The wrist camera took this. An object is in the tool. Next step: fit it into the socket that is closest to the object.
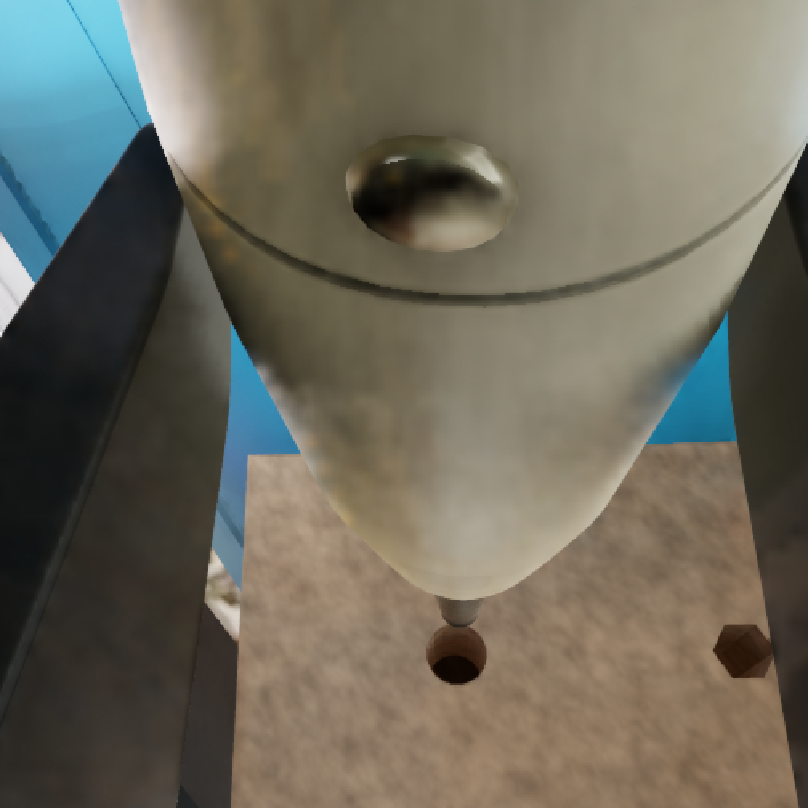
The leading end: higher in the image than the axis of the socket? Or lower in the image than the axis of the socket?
Higher
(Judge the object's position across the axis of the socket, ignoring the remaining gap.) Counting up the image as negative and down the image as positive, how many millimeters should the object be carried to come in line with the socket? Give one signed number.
+2.2 mm
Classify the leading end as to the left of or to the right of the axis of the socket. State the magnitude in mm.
0.3 mm right
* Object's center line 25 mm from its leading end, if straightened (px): (461, 567)
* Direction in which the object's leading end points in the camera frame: [0.10, 0.42, 0.90]
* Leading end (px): (459, 608)
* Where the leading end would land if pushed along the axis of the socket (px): (457, 642)
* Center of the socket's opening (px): (456, 653)
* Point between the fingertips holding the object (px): (446, 155)
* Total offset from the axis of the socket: 2.2 mm
